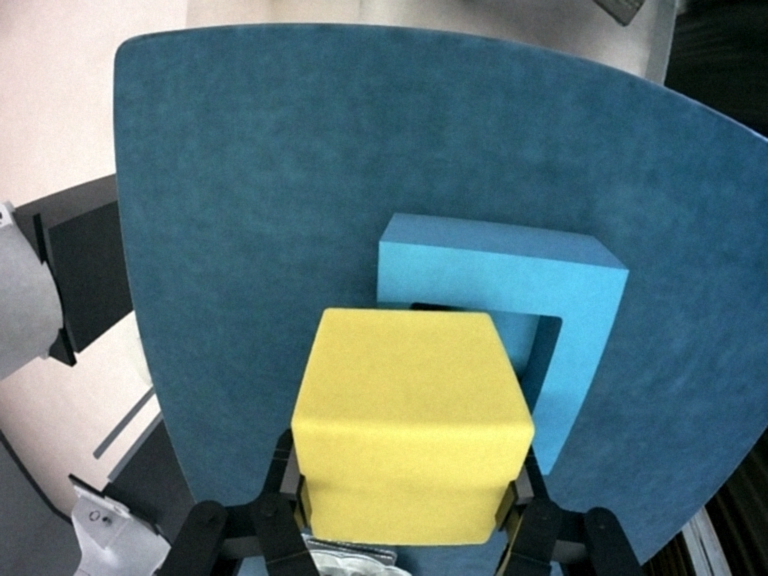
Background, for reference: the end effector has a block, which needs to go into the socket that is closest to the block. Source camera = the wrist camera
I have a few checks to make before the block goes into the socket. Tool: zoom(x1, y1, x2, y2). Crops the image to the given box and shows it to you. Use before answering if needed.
zoom(170, 130, 610, 570)
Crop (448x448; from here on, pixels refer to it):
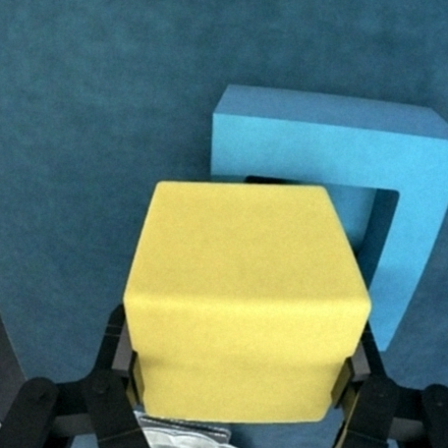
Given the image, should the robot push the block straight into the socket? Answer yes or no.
No. Swing the block's back end 7° left, pivoting on its leading end. Move the block 34.6 mm right and 5.6 mm farther from the camera. Then slide it straight in.
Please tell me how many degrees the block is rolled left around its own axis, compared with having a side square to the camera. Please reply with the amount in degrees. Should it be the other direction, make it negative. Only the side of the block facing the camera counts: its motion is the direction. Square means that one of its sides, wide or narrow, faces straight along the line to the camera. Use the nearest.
-3
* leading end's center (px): (237, 249)
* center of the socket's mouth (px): (311, 247)
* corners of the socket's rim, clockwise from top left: (242, 174), (401, 190), (363, 304), (232, 292)
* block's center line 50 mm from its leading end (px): (238, 334)
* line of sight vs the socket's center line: 38°
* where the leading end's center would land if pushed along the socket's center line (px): (240, 234)
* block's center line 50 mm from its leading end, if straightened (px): (221, 332)
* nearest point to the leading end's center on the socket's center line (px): (312, 262)
